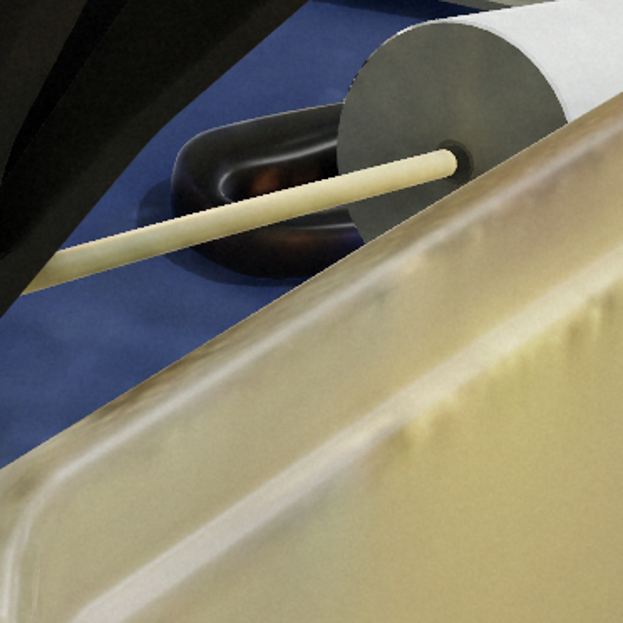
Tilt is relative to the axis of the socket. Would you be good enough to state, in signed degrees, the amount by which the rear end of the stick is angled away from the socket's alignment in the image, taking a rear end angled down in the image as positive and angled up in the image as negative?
+2°
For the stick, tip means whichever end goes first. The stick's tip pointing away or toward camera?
toward
